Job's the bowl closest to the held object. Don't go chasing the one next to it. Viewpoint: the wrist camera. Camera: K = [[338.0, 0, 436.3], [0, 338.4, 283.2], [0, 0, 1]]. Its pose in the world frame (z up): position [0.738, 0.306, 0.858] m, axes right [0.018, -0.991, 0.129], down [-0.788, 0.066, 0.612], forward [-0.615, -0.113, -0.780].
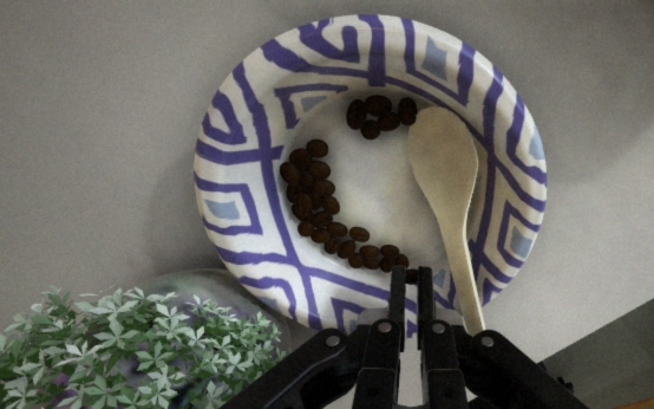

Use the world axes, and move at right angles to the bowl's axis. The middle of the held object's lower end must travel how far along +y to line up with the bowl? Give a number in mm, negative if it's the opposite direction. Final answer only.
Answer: 11.5
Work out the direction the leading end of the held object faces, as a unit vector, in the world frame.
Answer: [-0.01, 0.00, -1.00]
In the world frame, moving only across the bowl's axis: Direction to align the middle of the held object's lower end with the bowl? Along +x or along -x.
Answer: +x
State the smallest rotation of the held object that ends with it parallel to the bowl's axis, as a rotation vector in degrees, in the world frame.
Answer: [0, -1, 0]
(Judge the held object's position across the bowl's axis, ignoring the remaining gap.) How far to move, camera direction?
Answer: 26.1 mm toward the camera.
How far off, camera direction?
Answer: 26.1 mm too far from the camera.
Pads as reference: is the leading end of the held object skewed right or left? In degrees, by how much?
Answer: Unclear from this view: probably between 25.0° left and 3.0° right. A closer look or another angle would help.
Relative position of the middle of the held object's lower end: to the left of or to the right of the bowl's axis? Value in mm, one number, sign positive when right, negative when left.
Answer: 11.1
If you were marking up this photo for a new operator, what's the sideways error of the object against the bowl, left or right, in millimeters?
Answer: Right, 11.1 mm
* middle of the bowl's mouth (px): [384, 228]
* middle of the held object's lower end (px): [412, 274]
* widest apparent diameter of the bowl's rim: 312 px
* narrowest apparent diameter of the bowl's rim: 277 px
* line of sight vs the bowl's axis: 28.6°
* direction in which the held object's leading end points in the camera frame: [-0.13, -0.60, 0.79]
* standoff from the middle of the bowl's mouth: 0.4 mm
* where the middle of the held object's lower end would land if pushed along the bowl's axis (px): [411, 273]
